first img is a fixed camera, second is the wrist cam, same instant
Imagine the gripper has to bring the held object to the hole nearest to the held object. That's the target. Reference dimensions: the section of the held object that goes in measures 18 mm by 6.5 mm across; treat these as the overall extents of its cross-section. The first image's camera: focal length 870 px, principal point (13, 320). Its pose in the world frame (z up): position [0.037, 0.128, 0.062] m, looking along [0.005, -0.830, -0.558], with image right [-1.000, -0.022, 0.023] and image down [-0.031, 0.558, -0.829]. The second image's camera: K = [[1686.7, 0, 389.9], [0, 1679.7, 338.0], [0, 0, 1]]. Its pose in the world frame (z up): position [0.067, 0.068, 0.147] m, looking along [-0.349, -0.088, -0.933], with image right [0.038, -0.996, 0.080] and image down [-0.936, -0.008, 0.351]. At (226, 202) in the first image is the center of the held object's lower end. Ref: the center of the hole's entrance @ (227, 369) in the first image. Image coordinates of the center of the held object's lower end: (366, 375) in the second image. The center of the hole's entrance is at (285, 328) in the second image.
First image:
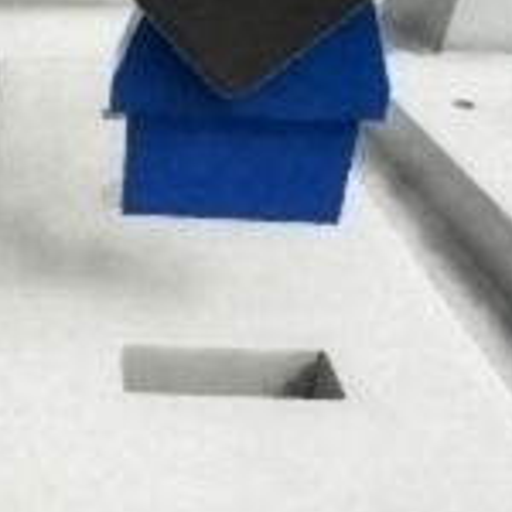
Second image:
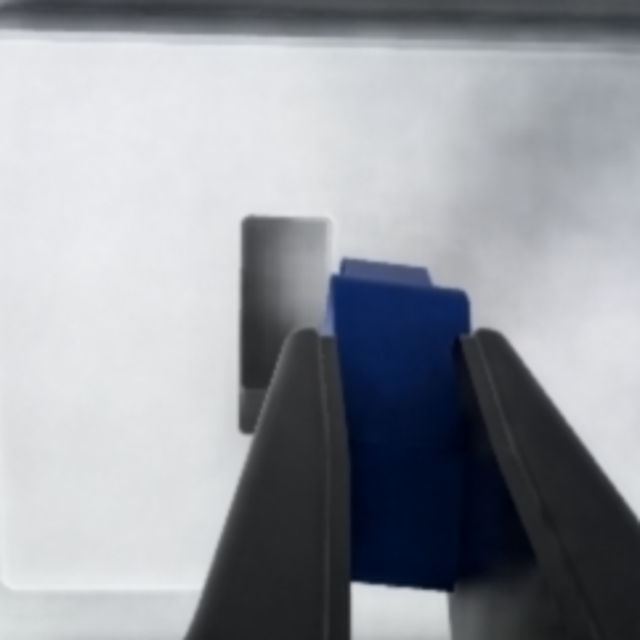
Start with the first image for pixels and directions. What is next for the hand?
Swing the held object's tail end 2.2° to the right, pivoting on its leading end. Twist it 6.9° anticlockwise, as seen from its tail end. Shift the held object 2.8 mm to the right and 5.2 mm toward the viewer. Then push it straight in.

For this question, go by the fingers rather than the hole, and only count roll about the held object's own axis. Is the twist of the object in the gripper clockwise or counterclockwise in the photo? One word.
clockwise

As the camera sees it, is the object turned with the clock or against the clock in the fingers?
with
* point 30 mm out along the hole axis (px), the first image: (294, 35)
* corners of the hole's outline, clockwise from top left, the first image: (116, 341), (324, 348), (347, 399), (123, 392)
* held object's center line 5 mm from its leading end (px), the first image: (233, 149)
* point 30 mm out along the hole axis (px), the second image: (295, 482)
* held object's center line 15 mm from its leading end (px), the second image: (381, 449)
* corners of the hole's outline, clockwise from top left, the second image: (241, 215), (334, 216), (328, 434), (239, 434)
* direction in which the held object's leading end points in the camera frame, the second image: [-0.08, -0.31, 0.95]
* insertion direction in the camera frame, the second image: [-0.08, -0.35, 0.93]
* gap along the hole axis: 13.8 mm
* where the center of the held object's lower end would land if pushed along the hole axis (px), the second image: (355, 314)
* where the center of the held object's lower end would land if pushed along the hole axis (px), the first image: (203, 332)

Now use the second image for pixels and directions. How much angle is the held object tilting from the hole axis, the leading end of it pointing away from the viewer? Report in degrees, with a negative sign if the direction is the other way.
2.3

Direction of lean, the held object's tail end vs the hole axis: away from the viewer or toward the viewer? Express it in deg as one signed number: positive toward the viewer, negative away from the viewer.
2.3
